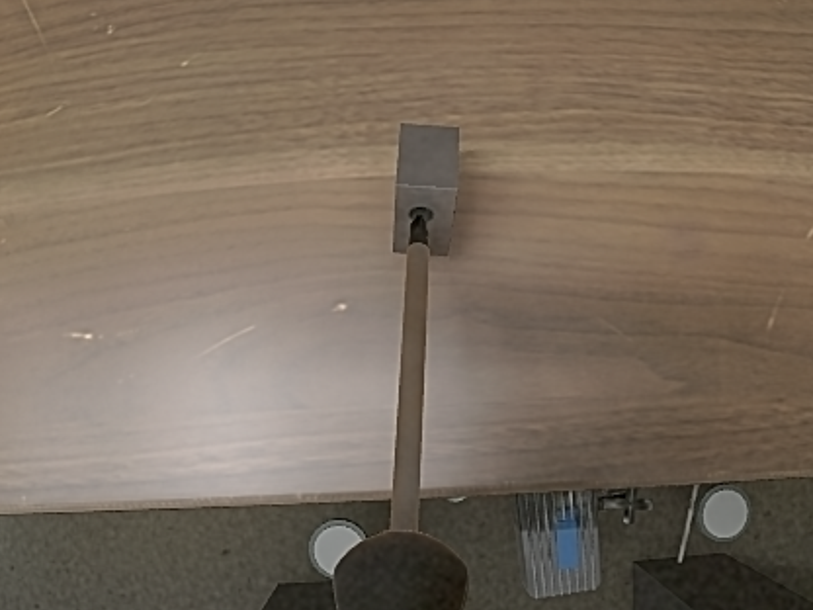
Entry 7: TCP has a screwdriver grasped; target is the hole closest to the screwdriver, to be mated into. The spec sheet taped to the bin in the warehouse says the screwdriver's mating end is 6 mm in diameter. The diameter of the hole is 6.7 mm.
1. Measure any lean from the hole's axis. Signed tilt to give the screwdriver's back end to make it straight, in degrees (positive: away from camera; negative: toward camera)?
+10°
